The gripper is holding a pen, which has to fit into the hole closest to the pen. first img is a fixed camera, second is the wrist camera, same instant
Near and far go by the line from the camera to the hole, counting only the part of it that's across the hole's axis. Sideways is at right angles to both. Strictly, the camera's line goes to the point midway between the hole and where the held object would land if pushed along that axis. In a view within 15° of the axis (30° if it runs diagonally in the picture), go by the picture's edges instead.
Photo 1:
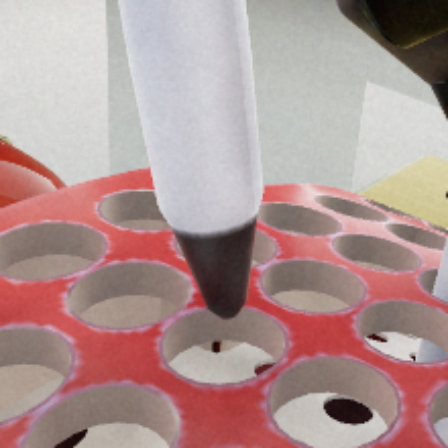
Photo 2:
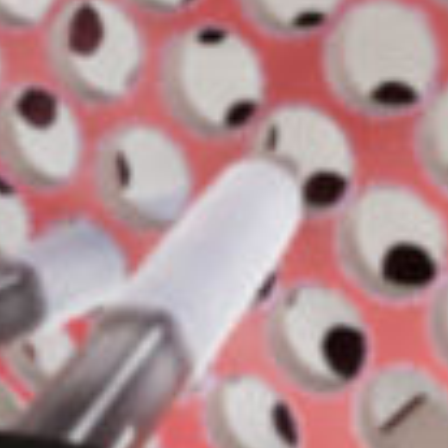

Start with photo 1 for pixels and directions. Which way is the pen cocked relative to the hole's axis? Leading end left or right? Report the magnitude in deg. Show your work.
Leading end at (228, 312)
30 mm back along its center line: (187, 34)
If it were straight, that would be at (246, 41)
The difference has a component of 60.1 px left
At about 11.44 px/mm, that's 60.1 / 11.44 = 5.3 mm
Its rear end leans asin(5.3 / 30) = 10° that way, so its leading end points right
Answer: Right, 10°

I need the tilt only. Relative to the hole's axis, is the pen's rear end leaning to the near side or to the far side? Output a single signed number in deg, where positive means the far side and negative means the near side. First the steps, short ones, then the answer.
If it were straight, the pen would be seen about 53° from end-on
It's seen about 57° from end-on
Its rear end leans 57 - 53 = 4° to the far side, so its leading end points to the near side
Answer: 4
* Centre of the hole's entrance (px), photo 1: (226, 344)
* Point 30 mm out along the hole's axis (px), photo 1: (243, 87)
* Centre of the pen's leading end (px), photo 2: (285, 167)
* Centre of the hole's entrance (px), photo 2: (300, 160)
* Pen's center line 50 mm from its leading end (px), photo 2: (163, 327)
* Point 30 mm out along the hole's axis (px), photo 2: (189, 223)
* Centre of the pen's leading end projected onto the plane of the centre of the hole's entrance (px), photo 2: (299, 158)
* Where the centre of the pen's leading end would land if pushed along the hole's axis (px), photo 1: (226, 345)

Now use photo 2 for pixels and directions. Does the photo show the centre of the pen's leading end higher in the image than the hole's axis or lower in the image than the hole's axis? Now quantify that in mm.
Higher, 0.2 mm
